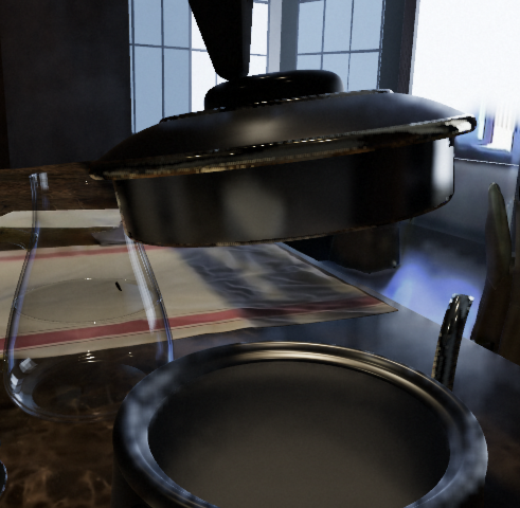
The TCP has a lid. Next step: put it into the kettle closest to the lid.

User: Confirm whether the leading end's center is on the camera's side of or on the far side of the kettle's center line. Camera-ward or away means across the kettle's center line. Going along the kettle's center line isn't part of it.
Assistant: camera's side

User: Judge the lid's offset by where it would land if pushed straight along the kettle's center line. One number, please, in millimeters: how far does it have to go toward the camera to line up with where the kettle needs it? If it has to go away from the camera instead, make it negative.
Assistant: -8.7 mm

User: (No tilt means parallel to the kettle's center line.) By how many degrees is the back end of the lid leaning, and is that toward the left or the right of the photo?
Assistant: 9°, toward the left.

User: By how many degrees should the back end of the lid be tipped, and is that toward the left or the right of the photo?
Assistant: 9°, toward the right.

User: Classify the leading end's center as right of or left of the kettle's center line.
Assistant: left

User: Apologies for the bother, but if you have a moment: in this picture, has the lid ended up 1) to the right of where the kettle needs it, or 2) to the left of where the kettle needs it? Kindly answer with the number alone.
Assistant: 2

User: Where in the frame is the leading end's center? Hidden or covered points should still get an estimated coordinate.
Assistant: (287, 209)

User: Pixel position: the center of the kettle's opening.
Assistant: (297, 406)

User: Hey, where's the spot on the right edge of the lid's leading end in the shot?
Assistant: (449, 191)

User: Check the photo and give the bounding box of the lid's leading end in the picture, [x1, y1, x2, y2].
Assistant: [125, 184, 454, 248]

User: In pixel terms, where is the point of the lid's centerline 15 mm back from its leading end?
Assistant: (278, 140)

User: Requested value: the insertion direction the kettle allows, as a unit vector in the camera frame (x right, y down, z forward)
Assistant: [-0.03, 0.97, 0.24]

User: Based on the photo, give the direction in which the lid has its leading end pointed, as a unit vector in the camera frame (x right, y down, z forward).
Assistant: [0.13, 0.97, 0.22]

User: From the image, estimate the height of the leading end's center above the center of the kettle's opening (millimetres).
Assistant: 52.3

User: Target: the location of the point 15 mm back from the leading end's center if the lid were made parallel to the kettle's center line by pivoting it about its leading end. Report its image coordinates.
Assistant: (289, 140)

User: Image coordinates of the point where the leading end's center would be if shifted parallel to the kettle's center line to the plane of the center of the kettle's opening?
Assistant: (278, 423)

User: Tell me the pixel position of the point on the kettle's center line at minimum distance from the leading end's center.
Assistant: (307, 204)
